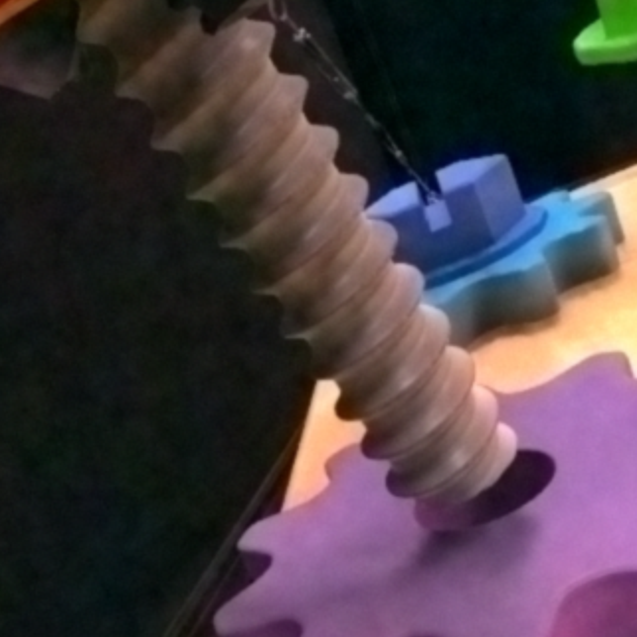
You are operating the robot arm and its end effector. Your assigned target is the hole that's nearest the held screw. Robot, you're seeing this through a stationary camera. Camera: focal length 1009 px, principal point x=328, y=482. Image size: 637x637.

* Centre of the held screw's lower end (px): x=460, y=468
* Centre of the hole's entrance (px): x=482, y=487
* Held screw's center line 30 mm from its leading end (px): x=258, y=152
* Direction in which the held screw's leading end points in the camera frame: [0.53, 0.74, 0.42]
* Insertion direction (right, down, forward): [0.40, 0.84, 0.36]
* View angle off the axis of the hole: 65 degrees
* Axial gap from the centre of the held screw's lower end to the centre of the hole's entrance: 4.9 mm
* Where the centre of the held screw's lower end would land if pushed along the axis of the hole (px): x=480, y=517
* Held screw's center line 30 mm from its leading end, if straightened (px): x=315, y=116
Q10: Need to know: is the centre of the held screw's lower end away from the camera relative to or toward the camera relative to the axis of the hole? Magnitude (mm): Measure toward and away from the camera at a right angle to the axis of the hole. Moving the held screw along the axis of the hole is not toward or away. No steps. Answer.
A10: Toward, 5.6 mm
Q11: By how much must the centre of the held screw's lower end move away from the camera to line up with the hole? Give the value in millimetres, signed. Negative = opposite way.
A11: 5.6
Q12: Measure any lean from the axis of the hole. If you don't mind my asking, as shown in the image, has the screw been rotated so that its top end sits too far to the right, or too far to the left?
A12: Its top end sits 9° too far to the left.
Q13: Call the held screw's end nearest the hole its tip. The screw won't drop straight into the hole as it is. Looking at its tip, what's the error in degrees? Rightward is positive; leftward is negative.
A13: +9°
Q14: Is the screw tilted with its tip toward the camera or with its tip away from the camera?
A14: It's tilted 5° with its tip away from the camera.
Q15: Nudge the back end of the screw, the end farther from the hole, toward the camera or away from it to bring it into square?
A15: Away from it
